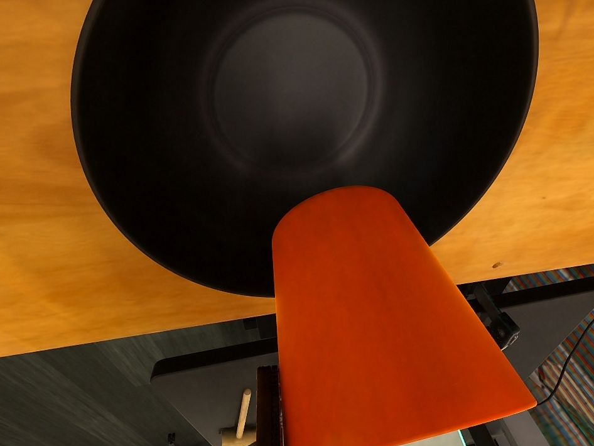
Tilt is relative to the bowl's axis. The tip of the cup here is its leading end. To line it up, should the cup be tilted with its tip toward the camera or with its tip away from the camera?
Tilt it 13° with its tip away from the camera.
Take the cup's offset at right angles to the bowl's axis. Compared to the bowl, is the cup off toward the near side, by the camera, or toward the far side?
Toward the far side, 25 mm.
